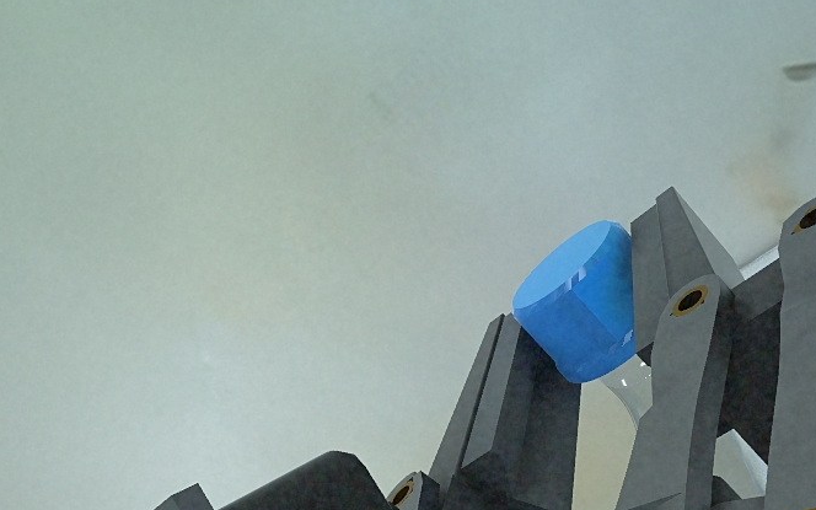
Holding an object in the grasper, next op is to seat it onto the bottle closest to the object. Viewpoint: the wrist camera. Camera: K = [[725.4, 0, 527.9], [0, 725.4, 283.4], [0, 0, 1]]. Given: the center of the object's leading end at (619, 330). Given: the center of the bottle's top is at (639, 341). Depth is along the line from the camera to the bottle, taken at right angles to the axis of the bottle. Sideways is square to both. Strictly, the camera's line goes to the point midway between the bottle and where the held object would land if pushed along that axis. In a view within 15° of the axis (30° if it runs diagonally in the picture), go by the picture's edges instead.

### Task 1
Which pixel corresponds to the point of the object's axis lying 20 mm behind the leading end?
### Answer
(562, 266)
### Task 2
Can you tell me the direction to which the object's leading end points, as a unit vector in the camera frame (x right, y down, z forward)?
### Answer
[0.66, 0.72, 0.24]
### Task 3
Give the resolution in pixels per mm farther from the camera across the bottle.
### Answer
2.2
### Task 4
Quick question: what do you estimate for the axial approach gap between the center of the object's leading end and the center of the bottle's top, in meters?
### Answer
0.0086 m
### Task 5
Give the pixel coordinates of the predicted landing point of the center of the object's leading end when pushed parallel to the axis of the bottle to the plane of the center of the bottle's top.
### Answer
(642, 353)
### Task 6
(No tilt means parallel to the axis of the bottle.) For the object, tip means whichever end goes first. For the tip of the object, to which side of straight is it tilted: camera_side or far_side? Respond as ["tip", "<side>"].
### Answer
["tip", "camera_side"]
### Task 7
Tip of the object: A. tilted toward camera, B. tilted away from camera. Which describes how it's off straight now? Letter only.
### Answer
A
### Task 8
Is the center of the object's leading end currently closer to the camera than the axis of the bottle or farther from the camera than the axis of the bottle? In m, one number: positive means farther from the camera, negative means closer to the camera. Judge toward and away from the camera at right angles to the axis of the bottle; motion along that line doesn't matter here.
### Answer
-0.0047
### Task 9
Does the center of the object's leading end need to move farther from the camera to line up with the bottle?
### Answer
Yes
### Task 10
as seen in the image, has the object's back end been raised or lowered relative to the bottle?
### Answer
it's been raised.
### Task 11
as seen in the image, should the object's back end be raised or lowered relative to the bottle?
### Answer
it should be lowered.
